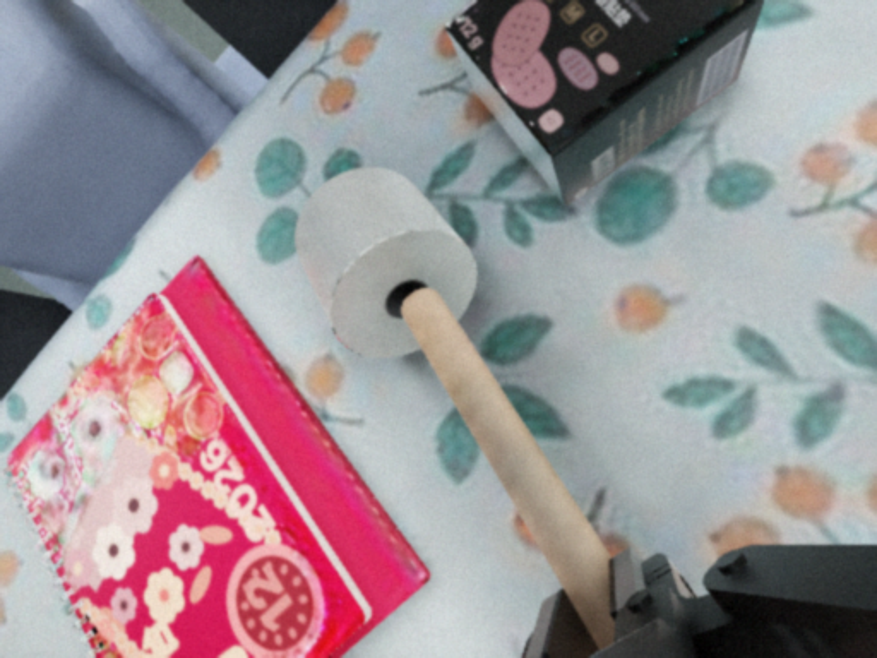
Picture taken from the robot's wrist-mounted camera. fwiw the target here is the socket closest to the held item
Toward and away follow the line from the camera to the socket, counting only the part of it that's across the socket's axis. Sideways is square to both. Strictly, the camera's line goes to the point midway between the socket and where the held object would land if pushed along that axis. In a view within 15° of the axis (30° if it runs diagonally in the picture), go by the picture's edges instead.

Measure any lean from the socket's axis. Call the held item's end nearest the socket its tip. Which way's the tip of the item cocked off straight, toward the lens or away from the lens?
Toward
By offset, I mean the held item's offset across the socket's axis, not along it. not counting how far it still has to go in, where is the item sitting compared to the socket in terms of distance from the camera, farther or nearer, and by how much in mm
nearer, 6.4 mm
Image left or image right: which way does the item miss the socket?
Image right
